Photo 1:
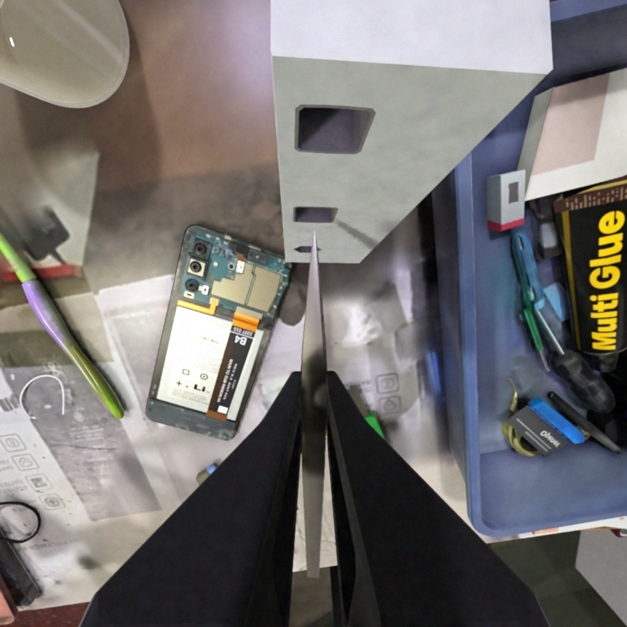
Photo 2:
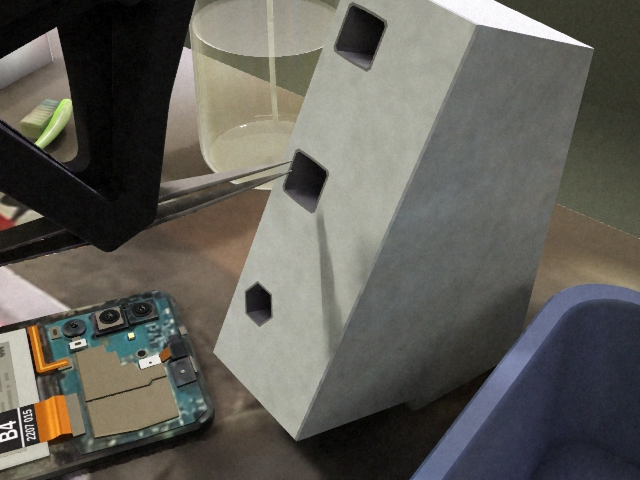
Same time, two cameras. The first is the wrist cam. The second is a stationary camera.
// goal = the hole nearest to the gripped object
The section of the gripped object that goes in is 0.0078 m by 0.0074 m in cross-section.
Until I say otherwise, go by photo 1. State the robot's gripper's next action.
Tilt the gripped object's tail end 13° toward the camera, pivoting on its leading end. Turn it 12° clockwise, as seen from its tail end. Shift the gripped object 4.7 mm away from the camera. Then guide it straight in.
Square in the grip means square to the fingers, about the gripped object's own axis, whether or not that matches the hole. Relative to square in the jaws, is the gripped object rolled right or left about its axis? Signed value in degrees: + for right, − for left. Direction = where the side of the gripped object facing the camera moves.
-7
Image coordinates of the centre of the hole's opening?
[314, 215]
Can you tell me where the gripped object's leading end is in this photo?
[314, 231]
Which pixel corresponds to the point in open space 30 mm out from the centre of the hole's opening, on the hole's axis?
[314, 301]
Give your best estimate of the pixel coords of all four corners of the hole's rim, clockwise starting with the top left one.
[295, 206], [336, 208], [331, 222], [294, 221]
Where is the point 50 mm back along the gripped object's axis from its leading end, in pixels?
[314, 375]
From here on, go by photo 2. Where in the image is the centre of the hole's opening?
[305, 180]
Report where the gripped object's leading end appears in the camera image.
[291, 166]
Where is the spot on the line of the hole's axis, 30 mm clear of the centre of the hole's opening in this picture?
[223, 183]
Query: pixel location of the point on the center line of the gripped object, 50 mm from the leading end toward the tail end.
[131, 211]
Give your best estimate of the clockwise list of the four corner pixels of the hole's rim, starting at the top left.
[297, 149], [328, 172], [312, 212], [283, 189]
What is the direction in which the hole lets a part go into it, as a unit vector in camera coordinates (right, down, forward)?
[0.69, -0.08, 0.72]
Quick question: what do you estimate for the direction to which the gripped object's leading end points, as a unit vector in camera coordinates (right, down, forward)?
[0.74, -0.27, 0.61]
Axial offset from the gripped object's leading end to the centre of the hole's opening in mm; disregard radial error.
7.2 mm
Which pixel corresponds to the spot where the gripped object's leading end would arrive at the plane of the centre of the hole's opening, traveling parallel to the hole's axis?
[309, 165]
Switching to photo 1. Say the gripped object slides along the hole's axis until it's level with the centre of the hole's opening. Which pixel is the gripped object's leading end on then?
[314, 209]
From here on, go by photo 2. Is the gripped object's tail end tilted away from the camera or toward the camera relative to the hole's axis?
Away
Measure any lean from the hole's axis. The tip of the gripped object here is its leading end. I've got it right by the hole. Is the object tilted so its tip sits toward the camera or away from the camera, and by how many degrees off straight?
Tip toward the camera, 6°
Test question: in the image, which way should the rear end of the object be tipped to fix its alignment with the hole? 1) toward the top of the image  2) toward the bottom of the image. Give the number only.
1
